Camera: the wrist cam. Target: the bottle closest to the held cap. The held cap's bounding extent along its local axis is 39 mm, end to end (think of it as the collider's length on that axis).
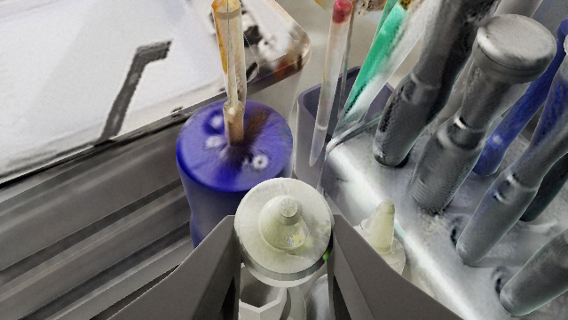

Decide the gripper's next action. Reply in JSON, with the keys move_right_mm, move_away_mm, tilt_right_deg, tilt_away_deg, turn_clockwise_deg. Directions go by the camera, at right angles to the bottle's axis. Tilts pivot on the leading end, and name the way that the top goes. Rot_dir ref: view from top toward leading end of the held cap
{"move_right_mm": -7.3, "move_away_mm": 1.0, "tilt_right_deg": 1, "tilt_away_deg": 14, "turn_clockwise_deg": 0}
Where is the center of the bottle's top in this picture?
[257, 283]
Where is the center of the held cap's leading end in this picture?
[281, 242]
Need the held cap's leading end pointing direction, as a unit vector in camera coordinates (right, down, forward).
[-0.01, 0.34, 0.94]
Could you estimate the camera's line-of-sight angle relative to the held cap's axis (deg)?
10
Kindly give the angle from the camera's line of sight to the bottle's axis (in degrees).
19
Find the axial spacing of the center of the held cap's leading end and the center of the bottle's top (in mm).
33
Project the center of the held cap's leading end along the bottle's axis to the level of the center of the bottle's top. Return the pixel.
[281, 285]
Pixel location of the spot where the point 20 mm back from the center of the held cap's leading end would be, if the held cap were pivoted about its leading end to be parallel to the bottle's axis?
[282, 205]
